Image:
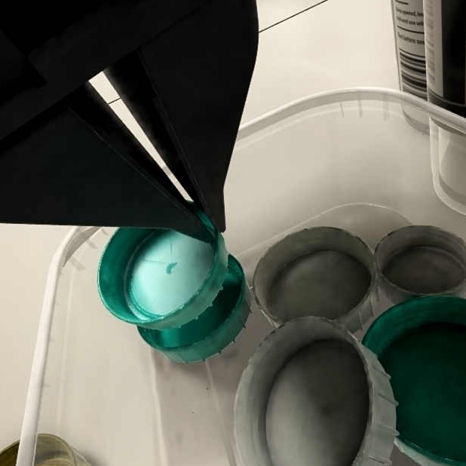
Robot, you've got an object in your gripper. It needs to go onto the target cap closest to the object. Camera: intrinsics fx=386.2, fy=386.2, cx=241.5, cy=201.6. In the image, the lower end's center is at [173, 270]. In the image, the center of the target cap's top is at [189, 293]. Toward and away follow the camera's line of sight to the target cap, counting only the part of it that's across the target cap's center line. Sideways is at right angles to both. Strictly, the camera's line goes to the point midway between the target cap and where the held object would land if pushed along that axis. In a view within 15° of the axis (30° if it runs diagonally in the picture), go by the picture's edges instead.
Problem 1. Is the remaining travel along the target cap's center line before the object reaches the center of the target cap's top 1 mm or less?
No
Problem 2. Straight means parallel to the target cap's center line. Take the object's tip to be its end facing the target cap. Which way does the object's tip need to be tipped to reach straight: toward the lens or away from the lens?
Toward the lens, by 15°.
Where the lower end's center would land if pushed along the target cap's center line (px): [189, 293]
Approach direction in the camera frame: [0.33, 0.74, 0.59]
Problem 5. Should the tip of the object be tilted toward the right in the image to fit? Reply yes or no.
no
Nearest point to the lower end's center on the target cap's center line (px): [173, 270]
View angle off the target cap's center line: 46 degrees
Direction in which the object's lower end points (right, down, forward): [0.30, 0.52, 0.80]
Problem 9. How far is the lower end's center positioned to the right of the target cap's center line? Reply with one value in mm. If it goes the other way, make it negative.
0.0
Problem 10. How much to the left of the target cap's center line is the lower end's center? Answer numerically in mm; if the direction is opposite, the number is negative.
0.0
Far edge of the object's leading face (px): [146, 234]
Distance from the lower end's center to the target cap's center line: 0.2 mm
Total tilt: 17 degrees
